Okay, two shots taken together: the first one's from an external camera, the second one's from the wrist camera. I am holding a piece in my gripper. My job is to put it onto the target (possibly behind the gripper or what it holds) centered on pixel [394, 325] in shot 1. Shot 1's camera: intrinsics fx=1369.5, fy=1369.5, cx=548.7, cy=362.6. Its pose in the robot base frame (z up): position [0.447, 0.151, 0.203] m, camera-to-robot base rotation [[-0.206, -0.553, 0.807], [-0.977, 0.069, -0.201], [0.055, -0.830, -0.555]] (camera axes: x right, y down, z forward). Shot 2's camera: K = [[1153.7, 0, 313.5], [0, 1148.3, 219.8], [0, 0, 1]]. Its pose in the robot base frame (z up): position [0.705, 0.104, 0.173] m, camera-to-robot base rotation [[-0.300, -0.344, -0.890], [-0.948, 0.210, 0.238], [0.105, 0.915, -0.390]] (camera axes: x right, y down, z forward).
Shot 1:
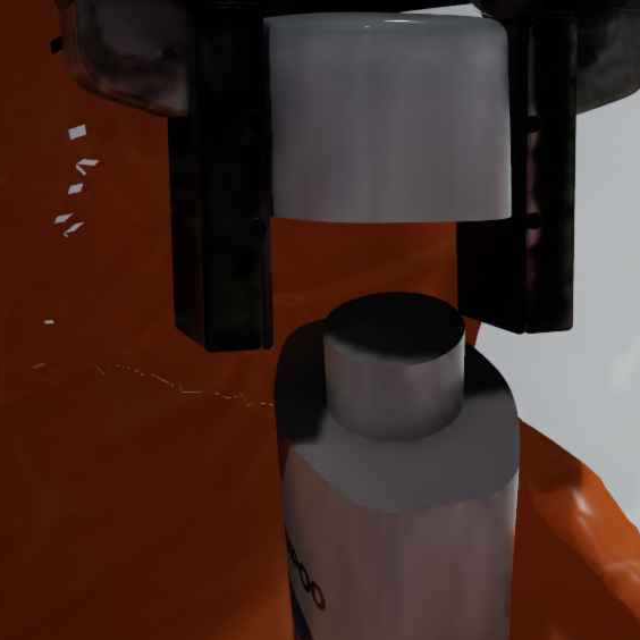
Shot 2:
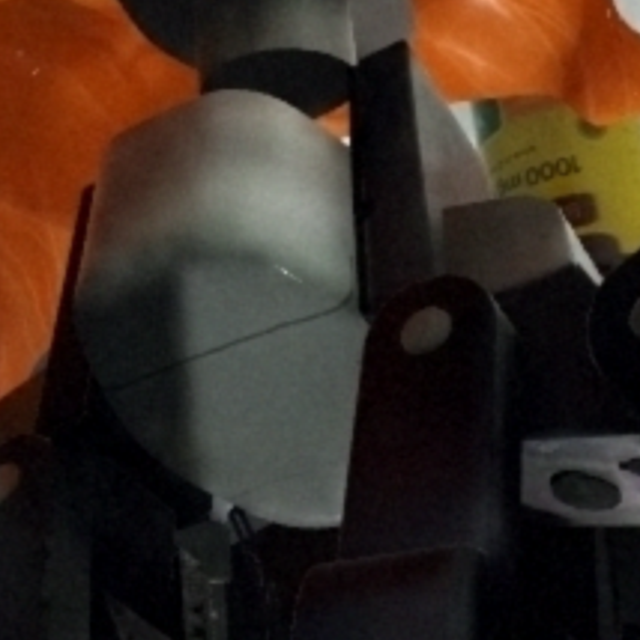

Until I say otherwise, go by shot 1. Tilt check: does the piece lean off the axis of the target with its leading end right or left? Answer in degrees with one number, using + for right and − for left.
0

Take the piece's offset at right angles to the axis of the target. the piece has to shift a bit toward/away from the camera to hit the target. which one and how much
away, 3.2 mm

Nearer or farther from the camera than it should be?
nearer

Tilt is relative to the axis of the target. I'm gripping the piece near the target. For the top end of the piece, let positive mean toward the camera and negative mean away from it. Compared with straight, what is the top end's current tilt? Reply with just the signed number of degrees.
-24

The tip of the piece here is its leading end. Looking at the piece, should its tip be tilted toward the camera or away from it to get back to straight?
away

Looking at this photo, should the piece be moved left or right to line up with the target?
It should be moved right.

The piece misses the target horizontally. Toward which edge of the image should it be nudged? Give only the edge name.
right
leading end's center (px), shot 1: (371, 211)
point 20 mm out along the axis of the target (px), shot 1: (393, 185)
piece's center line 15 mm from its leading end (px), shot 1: (368, 82)
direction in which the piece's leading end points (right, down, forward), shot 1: [0.00, 0.99, 0.16]
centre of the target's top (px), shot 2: (279, 91)
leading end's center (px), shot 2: (277, 253)
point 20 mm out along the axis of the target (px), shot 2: (296, 255)
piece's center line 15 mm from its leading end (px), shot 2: (275, 359)
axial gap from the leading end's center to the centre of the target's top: 0.0181 m
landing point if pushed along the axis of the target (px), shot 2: (263, 108)
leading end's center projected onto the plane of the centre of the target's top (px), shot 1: (373, 339)

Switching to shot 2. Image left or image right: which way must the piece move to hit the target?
Image right

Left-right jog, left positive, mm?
-2.0 mm
